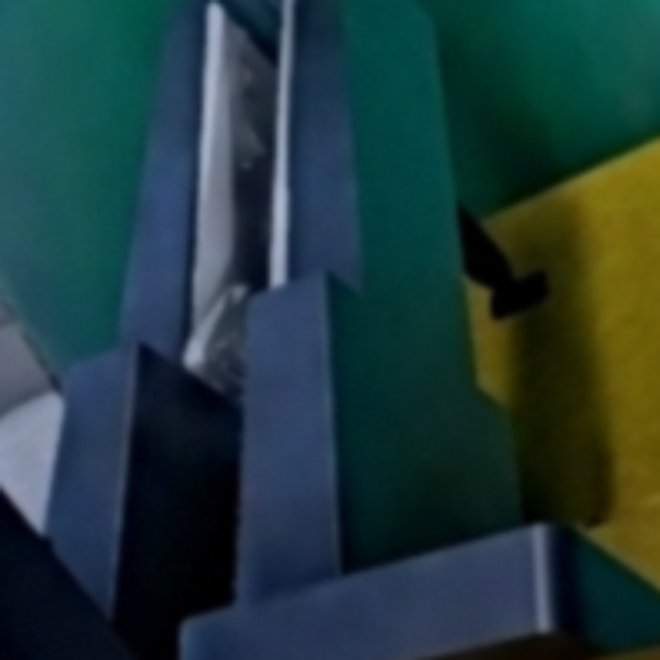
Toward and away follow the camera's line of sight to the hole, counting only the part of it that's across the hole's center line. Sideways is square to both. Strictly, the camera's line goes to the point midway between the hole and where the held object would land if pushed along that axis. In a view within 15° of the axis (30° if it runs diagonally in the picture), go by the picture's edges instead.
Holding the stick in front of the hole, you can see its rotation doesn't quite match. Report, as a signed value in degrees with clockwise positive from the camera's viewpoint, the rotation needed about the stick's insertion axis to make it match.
-14 degrees
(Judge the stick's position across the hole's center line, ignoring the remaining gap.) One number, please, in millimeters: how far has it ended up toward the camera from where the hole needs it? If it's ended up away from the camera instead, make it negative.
-1.5 mm
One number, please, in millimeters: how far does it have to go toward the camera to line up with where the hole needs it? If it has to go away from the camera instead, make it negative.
+1.5 mm
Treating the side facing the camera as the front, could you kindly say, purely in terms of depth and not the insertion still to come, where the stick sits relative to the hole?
Behind it
